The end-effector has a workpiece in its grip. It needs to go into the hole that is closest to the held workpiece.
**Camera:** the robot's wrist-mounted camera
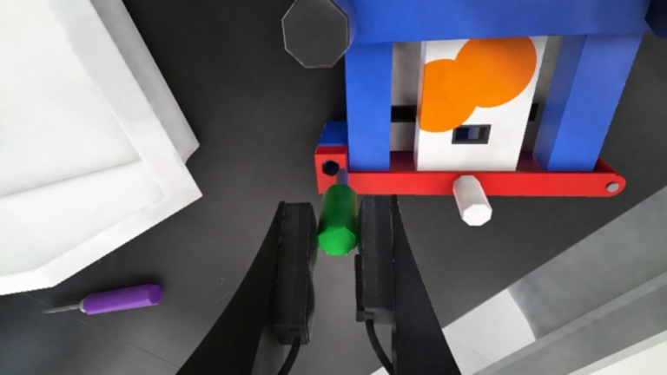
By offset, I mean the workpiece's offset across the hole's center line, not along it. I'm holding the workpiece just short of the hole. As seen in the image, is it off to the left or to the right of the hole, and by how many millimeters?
To the right, 6 mm
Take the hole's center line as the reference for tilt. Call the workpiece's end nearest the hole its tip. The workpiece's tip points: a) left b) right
a
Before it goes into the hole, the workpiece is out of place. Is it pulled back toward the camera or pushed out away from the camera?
Pulled back
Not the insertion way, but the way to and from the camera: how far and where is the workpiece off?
6 mm too close to the camera
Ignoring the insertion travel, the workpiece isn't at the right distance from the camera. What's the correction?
Move it farther from the camera.
